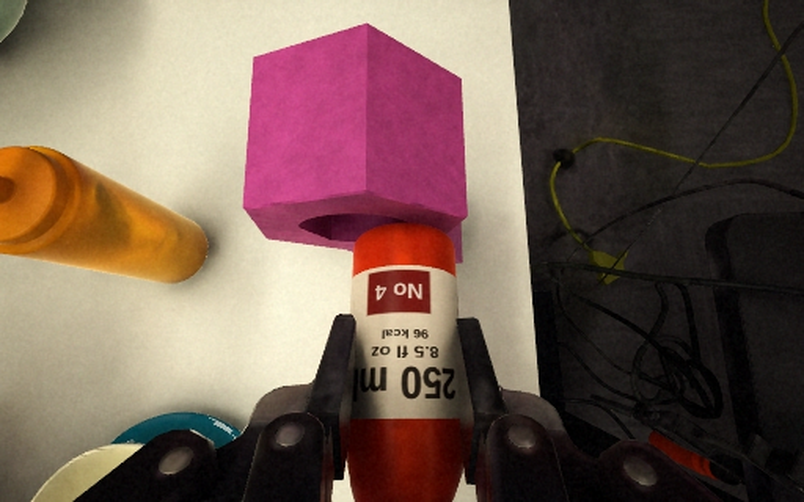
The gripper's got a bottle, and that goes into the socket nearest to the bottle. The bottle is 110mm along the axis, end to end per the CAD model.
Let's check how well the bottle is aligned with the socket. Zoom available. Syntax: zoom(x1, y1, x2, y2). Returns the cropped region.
zoom(230, 82, 650, 502)
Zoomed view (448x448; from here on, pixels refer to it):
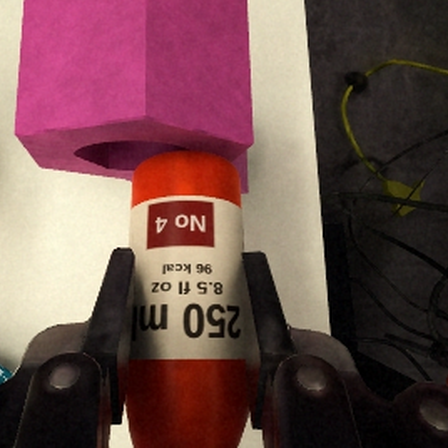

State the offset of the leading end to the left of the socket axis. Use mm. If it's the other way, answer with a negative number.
-15

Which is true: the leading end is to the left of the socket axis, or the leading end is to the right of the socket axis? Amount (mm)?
right, 15 mm

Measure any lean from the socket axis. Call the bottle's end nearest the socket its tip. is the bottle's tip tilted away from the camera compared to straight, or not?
yes

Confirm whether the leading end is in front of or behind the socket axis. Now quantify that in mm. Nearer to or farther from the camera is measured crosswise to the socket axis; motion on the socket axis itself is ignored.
in front, 1 mm

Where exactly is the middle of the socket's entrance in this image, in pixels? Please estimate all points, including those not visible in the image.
[135, 157]

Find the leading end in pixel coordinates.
[185, 170]

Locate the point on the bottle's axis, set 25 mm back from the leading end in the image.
[186, 250]

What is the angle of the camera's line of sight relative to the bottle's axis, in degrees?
65.3°

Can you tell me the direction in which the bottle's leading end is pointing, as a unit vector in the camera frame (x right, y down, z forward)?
[-0.01, -0.92, 0.40]

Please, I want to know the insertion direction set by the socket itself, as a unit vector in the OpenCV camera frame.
[-0.01, -0.98, 0.19]

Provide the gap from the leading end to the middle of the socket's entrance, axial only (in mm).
4 mm

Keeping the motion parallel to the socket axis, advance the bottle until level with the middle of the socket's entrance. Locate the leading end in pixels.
[185, 157]
